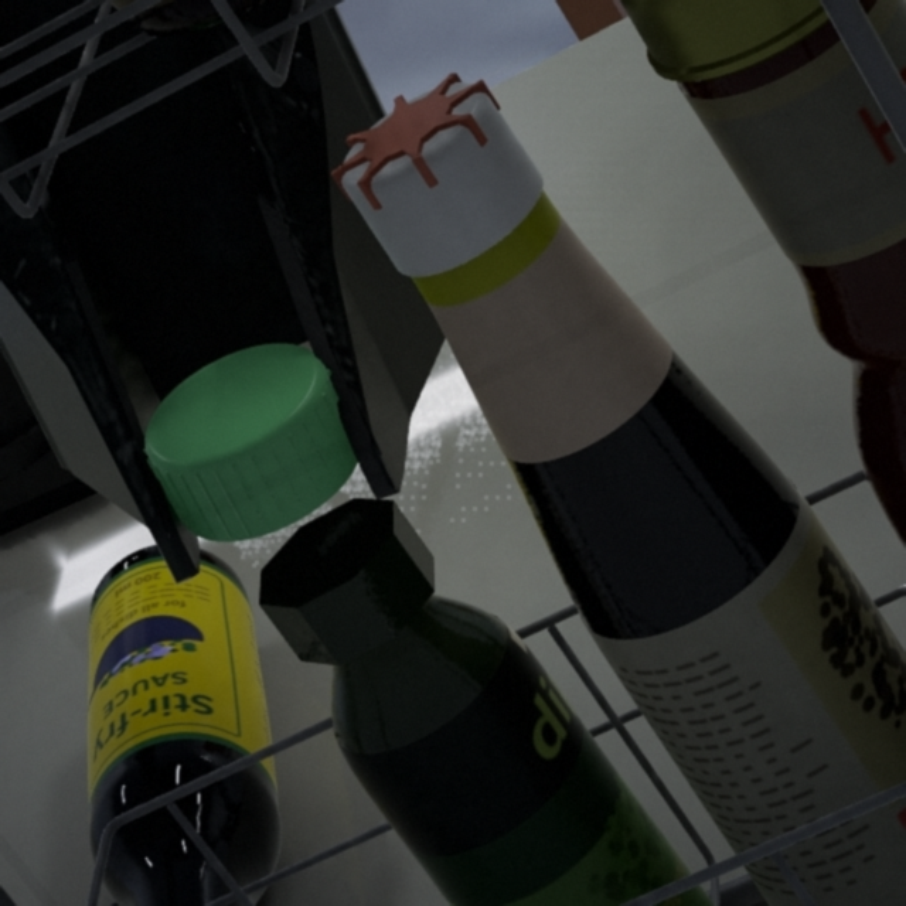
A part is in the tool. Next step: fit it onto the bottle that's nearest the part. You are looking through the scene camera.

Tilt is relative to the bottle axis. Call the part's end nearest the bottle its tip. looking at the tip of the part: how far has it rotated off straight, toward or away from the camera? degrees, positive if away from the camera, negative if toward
+6°
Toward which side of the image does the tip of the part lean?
Left
